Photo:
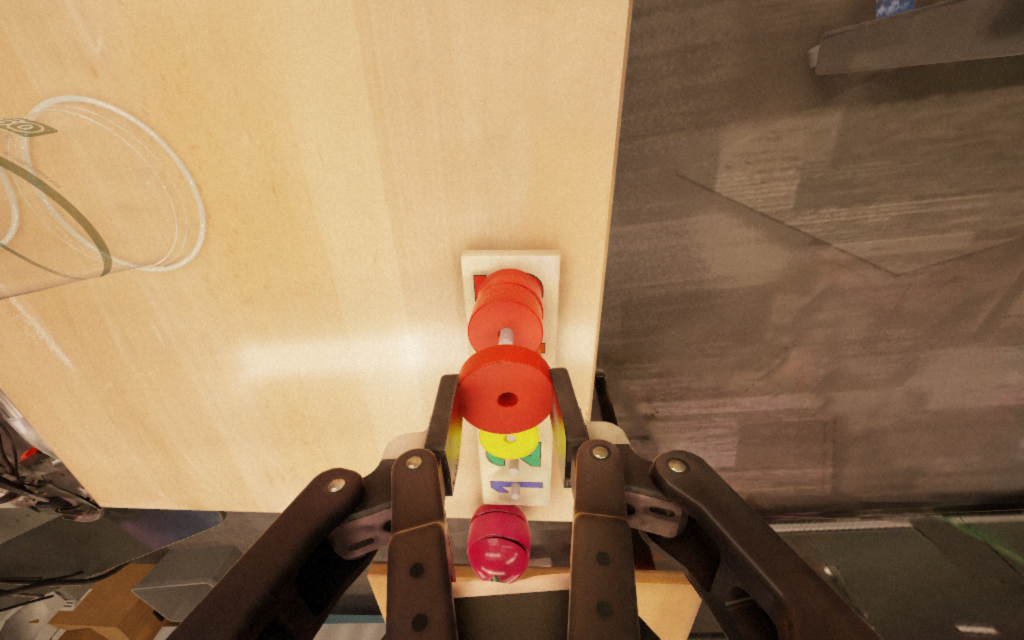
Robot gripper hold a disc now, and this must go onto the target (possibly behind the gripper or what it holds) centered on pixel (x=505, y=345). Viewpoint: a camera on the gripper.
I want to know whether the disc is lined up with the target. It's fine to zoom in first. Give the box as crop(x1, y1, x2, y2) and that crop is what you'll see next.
crop(430, 300, 590, 460)
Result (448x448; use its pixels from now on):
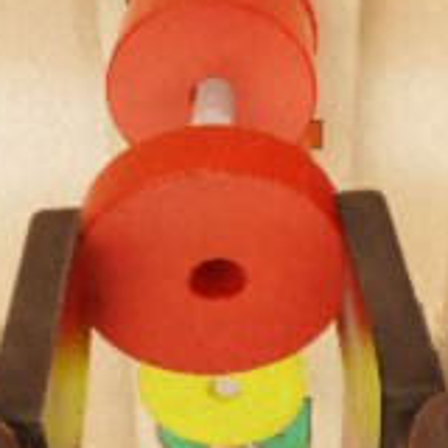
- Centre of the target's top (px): [211, 127]
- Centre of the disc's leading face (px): [211, 229]
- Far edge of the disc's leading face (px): [200, 323]
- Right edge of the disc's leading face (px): [341, 235]
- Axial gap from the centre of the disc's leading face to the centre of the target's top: 30 mm
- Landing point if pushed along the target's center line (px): [222, 114]
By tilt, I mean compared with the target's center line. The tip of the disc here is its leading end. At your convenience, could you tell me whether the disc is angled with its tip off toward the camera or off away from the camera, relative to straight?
Toward
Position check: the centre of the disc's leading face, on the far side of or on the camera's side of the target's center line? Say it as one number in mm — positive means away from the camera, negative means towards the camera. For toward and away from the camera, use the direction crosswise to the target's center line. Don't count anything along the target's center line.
-3
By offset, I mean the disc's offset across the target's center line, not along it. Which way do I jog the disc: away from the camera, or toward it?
away
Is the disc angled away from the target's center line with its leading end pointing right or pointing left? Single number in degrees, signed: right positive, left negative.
-4.9
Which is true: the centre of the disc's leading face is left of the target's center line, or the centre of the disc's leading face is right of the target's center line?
Right
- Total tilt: 5.6 deg
